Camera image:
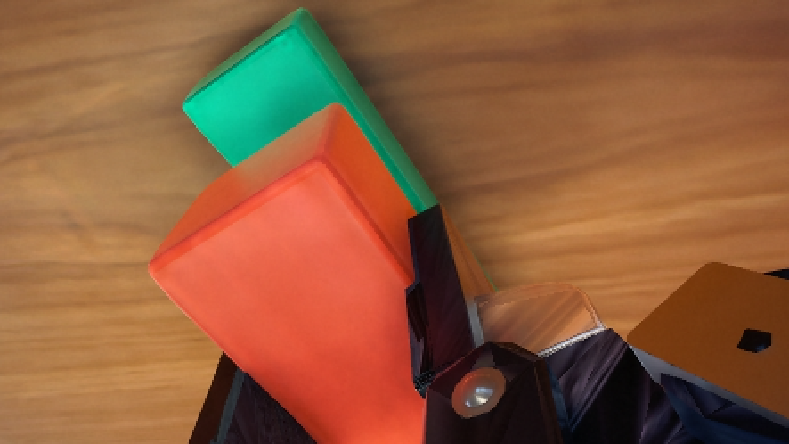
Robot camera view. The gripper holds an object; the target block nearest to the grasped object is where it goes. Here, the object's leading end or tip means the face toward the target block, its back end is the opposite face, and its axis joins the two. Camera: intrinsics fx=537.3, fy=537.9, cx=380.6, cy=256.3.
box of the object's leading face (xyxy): [203, 94, 507, 403]

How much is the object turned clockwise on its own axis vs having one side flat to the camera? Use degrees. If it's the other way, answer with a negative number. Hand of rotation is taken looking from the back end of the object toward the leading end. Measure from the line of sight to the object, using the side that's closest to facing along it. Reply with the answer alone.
-36
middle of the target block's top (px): (370, 240)

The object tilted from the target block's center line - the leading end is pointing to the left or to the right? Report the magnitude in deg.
1° left
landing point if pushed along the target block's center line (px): (373, 219)
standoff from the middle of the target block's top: 17.6 mm
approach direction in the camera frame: [0.04, -0.62, 0.78]
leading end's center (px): (368, 273)

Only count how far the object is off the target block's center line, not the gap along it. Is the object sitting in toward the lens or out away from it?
in

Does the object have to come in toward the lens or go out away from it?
out
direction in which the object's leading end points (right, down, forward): [0.00, -0.48, 0.88]

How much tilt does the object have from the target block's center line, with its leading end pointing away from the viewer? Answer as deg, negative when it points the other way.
10

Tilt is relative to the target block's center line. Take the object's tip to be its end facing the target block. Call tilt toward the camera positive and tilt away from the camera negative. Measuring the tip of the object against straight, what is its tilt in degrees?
-10°
